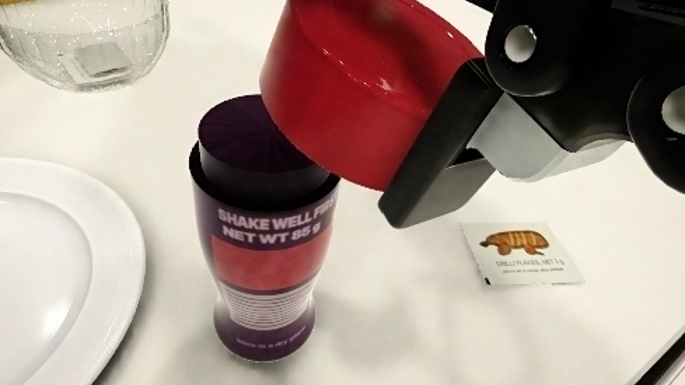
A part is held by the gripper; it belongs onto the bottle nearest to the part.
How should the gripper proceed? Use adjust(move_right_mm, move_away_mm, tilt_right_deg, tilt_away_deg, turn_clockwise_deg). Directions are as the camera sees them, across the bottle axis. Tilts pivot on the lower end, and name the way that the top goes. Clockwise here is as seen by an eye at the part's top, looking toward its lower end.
adjust(-24.1, 23.7, -17, 5, 0)
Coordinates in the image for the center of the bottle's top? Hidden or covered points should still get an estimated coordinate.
(268, 129)
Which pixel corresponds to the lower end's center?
(361, 111)
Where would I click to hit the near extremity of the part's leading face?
(361, 187)
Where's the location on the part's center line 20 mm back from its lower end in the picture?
(405, 38)
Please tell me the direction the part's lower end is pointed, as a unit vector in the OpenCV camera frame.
[-0.39, 0.61, 0.69]
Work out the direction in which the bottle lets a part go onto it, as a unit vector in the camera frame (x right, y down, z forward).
[-0.11, 0.73, 0.68]
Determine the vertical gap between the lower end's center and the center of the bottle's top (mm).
23.9 mm
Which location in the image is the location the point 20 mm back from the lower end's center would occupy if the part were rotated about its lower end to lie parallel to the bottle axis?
(376, 27)
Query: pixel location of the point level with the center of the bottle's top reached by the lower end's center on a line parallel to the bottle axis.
(347, 187)
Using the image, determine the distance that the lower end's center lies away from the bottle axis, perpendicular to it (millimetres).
33.8 mm
